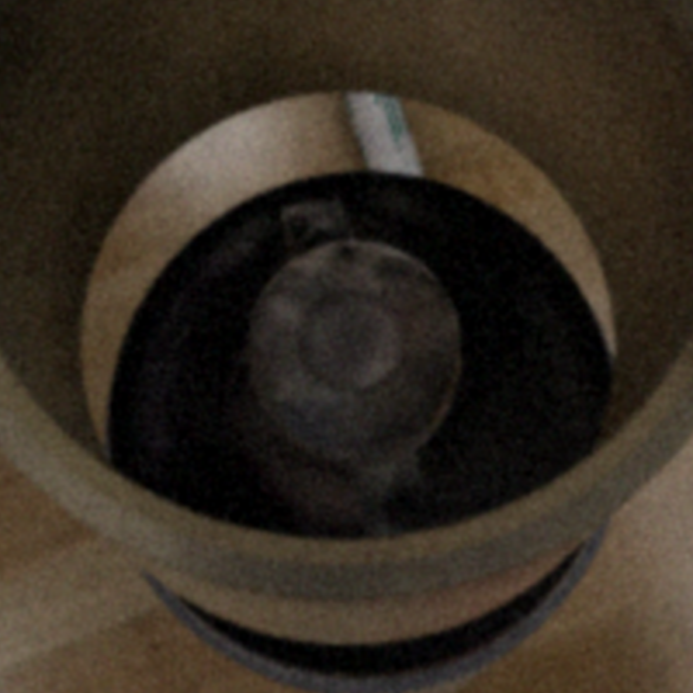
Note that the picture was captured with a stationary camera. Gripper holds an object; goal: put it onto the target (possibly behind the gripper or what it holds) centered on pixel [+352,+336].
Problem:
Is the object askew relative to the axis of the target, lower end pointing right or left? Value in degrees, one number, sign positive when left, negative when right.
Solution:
2
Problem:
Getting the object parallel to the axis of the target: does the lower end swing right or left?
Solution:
right
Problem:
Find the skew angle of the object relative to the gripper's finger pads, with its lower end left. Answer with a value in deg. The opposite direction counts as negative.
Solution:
2
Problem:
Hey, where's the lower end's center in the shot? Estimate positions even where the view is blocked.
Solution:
[350, 330]
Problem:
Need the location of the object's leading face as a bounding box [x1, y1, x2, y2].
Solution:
[43, 63, 648, 644]
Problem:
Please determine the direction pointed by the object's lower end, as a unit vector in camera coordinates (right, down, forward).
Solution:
[-0.04, 0.36, 0.93]
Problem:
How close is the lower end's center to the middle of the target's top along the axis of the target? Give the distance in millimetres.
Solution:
5 mm
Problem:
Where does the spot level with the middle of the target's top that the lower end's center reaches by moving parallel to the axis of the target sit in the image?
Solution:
[352, 342]
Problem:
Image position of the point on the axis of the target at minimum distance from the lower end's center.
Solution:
[350, 324]
